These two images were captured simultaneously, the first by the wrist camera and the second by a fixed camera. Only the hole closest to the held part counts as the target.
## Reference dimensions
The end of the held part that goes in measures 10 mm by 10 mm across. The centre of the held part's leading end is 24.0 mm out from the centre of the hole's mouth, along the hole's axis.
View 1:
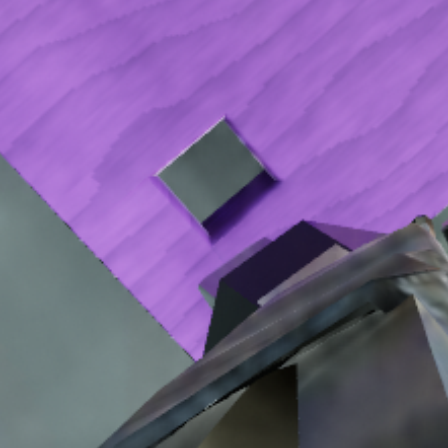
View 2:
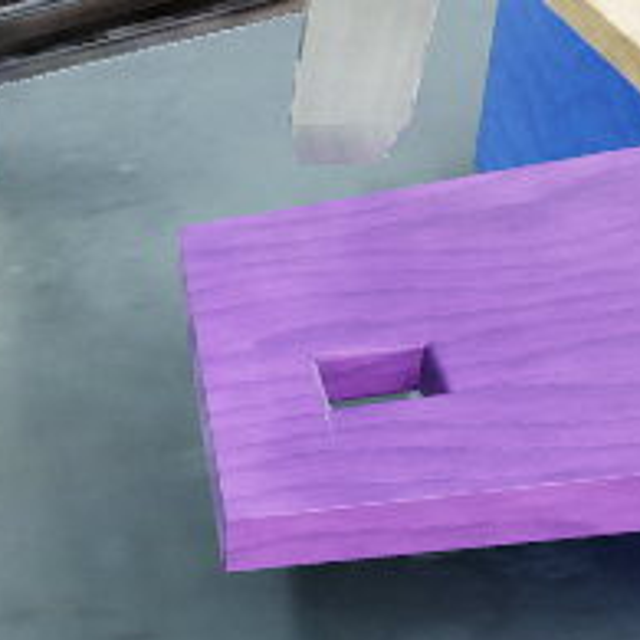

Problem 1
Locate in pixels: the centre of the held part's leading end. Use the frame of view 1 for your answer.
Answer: (240, 285)

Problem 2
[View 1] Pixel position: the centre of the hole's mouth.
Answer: (218, 179)

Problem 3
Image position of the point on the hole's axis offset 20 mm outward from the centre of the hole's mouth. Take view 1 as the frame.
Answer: (262, 231)

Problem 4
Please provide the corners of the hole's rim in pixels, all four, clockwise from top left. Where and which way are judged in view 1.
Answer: (154, 177), (226, 117), (280, 182), (211, 241)

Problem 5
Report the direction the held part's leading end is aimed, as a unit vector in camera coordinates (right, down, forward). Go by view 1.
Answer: [-0.46, -0.28, 0.84]

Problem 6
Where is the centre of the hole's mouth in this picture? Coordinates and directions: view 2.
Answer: (379, 372)

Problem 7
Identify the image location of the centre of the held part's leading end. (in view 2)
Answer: (339, 152)

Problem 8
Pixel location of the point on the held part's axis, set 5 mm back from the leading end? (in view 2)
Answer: (351, 93)

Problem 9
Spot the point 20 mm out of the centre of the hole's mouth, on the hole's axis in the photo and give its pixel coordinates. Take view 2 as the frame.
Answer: (401, 178)

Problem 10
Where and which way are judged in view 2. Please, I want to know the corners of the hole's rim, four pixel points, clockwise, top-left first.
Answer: (313, 355), (427, 339), (451, 391), (329, 406)

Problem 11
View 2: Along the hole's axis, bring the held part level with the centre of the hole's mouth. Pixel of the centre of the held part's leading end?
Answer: (321, 387)

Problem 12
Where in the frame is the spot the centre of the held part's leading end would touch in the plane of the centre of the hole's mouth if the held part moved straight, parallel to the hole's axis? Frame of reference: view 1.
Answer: (190, 219)

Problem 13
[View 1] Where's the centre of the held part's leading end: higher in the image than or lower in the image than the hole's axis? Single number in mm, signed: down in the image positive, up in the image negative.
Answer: 5

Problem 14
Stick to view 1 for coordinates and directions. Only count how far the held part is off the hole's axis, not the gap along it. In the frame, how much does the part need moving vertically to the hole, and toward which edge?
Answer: 5 mm, toward the top edge

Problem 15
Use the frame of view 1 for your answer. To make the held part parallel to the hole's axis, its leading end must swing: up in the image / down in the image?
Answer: up

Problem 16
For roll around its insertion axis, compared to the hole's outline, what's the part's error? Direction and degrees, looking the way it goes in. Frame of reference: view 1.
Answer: Clockwise 8°

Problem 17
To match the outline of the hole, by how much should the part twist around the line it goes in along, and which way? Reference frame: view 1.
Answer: Anticlockwise, 8°.

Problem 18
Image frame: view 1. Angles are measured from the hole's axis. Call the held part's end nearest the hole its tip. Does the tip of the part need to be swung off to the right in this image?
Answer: Yes.

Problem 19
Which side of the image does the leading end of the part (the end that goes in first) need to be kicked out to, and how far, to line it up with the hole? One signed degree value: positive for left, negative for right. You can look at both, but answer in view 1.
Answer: -5°

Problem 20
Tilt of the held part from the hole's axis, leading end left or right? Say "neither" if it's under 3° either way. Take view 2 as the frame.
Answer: left

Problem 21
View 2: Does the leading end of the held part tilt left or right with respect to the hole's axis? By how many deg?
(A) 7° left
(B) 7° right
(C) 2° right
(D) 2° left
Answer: A
